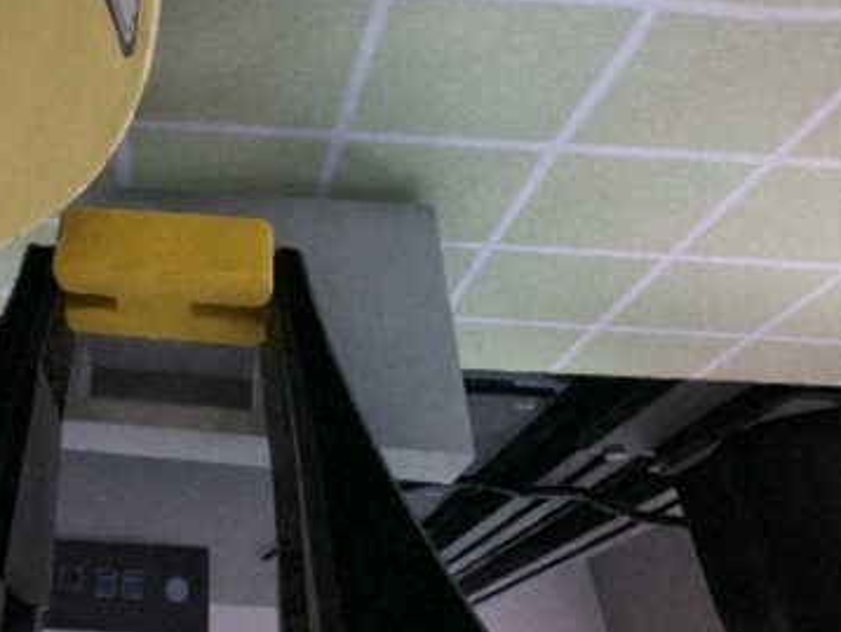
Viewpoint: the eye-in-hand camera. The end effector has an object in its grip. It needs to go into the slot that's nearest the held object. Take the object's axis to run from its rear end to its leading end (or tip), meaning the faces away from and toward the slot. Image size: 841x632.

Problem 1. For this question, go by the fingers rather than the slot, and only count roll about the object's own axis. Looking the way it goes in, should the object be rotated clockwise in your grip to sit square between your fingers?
No
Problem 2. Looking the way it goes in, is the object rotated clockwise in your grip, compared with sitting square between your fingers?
Yes
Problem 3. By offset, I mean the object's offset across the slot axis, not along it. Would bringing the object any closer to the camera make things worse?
No
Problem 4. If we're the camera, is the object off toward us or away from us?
away from us
